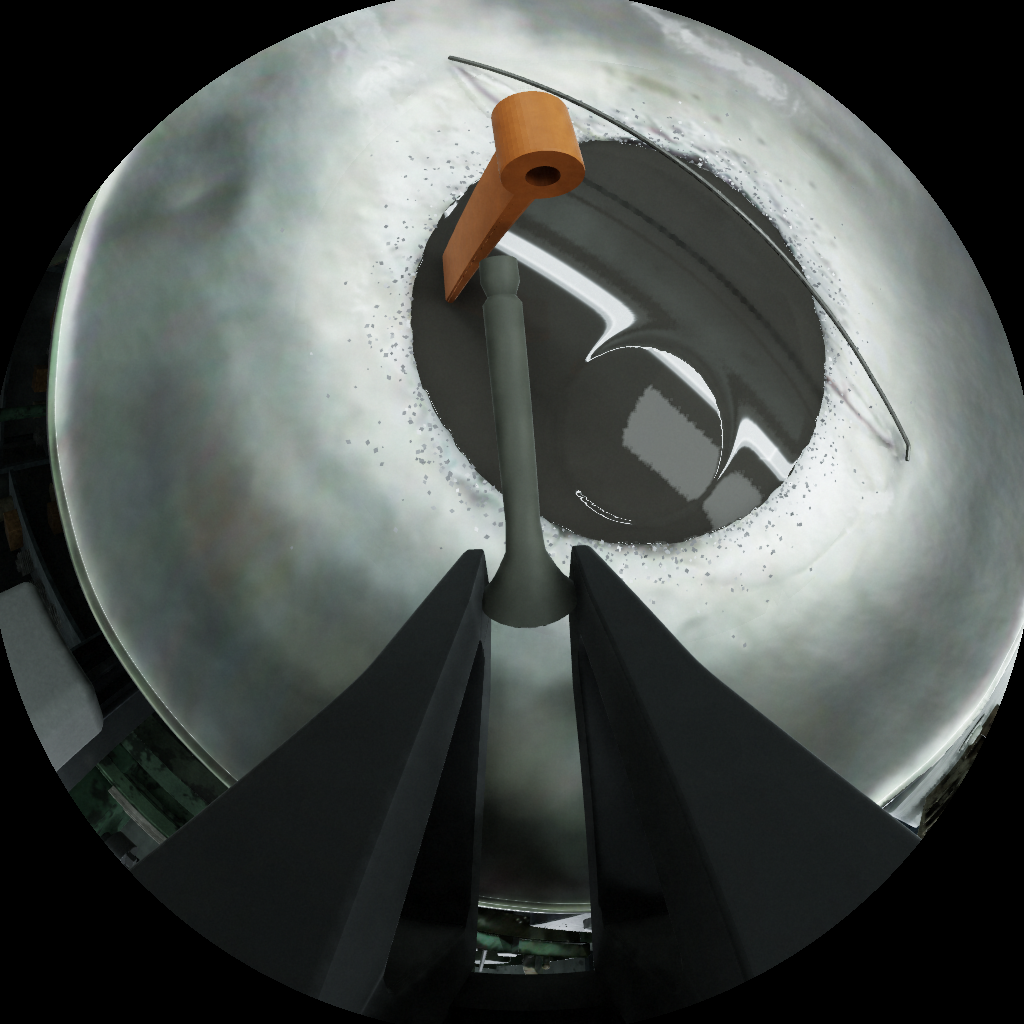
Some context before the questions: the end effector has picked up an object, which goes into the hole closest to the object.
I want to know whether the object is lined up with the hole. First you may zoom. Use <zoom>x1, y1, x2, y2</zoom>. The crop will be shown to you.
<zoom>140, 0, 720, 580</zoom>
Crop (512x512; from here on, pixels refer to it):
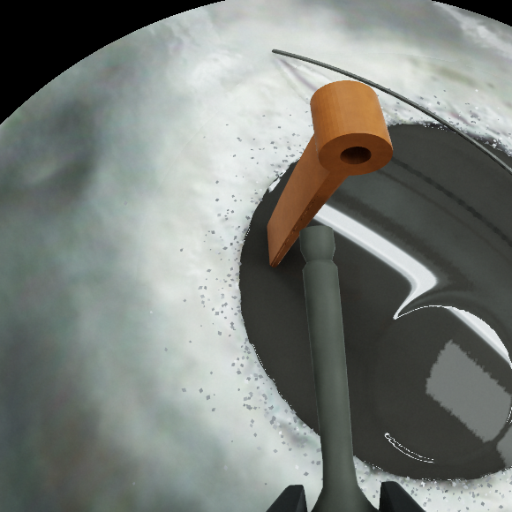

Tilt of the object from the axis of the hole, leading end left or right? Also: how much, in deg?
1 deg right

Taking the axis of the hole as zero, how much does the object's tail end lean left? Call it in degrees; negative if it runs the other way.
1

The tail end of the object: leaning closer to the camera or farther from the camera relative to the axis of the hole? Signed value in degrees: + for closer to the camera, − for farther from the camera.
-10

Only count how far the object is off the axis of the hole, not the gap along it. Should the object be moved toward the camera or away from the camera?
away from the camera
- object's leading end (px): (316,230)
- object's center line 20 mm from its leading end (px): (329,361)
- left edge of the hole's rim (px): (339,157)
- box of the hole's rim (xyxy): [340, 146, 371, 164]
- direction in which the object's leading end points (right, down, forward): [-0.09, -0.92, -0.38]
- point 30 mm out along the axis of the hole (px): (377,290)
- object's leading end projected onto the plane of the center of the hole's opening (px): (304,129)
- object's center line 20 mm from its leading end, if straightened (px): (330,362)
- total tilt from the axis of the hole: 10 deg
